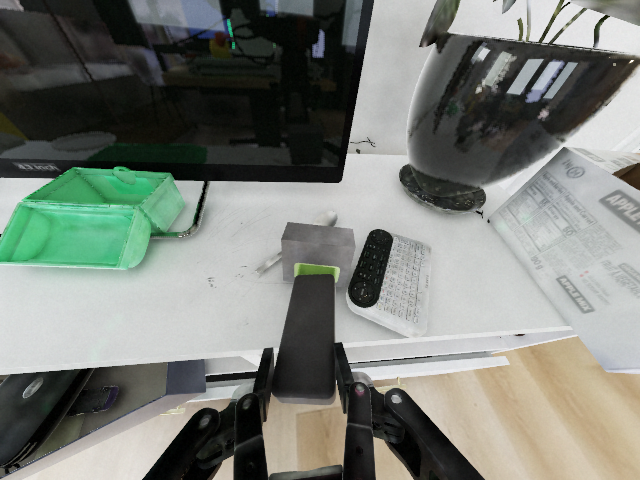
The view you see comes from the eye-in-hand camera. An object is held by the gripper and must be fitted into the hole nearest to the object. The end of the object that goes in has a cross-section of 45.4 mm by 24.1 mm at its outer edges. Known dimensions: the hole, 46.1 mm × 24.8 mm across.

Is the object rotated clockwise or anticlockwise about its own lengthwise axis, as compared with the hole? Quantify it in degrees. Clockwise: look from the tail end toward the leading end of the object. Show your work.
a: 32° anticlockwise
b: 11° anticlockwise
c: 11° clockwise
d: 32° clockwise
Across its leading end, its midline runs from (298, 280) to (333, 279)
Matched to the hole, that would run from (298, 277) to (333, 281)
So it's rolled about 11° anticlockwise
So: b
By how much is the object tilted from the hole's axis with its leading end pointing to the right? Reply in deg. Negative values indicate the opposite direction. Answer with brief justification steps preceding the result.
Leading end at (315, 279)
50 mm back along its center line: (311, 320)
If it were straight, that would be at (311, 320)
The difference has a component of 0.1 px to the left
At about 1.05 px/mm, that's 0.1 / 1.05 = 0.1 mm
Its tail end leans asin(0.1 / 50) = 0° that way
So: 0
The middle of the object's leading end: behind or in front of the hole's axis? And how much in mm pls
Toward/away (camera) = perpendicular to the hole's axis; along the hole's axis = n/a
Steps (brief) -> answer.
Leading end at (315, 279), hole at (316, 273)
Gap along the axis ≈ 5.9 mm
Pushed straight in, it lands at (316, 275)
Its miss has a component of 2.6 px away from the viewer
Scale that way ≈ 0.58 px/mm
Offset = 2.6 / 0.58 = 4.5 mm
So: 4.5 mm behind
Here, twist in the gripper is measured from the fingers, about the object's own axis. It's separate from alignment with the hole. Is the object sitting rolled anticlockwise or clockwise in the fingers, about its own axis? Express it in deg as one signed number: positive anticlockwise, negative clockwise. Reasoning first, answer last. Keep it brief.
Across its leading end, its midline runs from (298, 280) to (333, 279)
Square in the fingers, that would run from (298, 278) to (333, 281)
So it's rolled about 9° anticlockwise
So: +9
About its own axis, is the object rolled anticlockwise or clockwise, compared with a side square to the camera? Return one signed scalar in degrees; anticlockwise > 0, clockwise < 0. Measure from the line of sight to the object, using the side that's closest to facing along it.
+11
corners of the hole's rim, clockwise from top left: (297, 263), (337, 267), (334, 282), (297, 278)
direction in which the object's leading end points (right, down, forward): [0.06, -0.61, 0.79]
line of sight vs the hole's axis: 48°
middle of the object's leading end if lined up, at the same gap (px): (316, 277)
